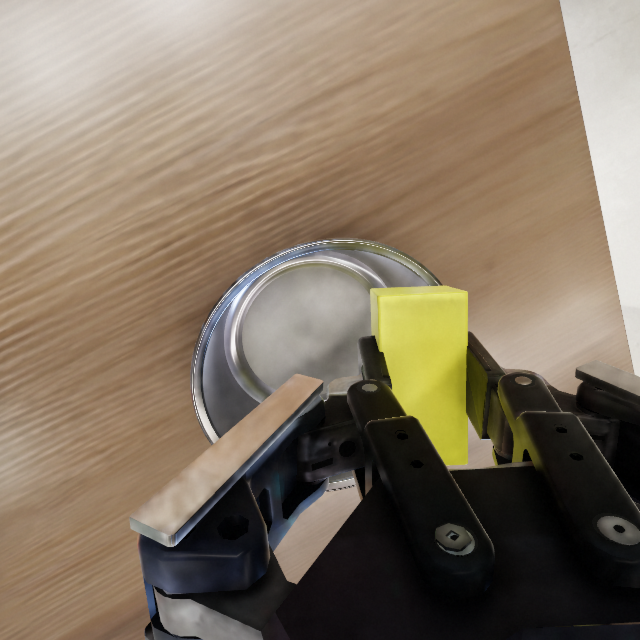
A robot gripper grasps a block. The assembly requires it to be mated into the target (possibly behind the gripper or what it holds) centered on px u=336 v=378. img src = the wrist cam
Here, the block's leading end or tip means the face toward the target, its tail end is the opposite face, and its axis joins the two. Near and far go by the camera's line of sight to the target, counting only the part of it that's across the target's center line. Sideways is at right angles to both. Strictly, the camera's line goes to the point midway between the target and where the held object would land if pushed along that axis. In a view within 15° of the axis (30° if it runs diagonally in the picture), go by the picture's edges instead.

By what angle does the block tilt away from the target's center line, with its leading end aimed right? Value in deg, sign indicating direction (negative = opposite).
4
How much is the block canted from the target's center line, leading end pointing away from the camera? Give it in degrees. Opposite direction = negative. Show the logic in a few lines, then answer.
If it were straight, the block would be seen about 35° from end-on
It's seen about 18° from end-on
Its tail end leans 35 - 18 = 17° towards the camera, so its leading end points away from the camera
So: 17
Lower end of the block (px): x=409, y=362
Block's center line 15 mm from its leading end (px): x=416, y=372
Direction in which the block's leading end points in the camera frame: [0.01, -0.16, 0.99]
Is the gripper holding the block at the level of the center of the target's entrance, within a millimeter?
No
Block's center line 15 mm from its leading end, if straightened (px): x=425, y=379
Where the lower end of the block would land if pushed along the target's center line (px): x=394, y=346
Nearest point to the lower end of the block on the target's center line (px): x=346, y=396
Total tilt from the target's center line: 17 deg
